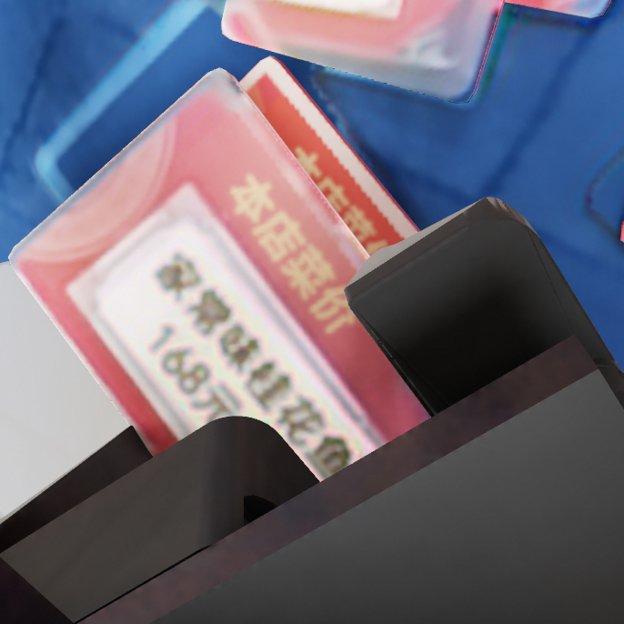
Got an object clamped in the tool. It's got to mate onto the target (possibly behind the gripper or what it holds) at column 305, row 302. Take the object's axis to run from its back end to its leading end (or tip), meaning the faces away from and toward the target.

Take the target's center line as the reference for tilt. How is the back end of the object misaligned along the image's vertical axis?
Tilted up
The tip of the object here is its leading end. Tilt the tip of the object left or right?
Right
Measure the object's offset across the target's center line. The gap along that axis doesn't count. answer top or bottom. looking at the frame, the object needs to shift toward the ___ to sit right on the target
top
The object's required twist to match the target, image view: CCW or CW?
CCW
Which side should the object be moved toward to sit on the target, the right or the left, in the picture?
right
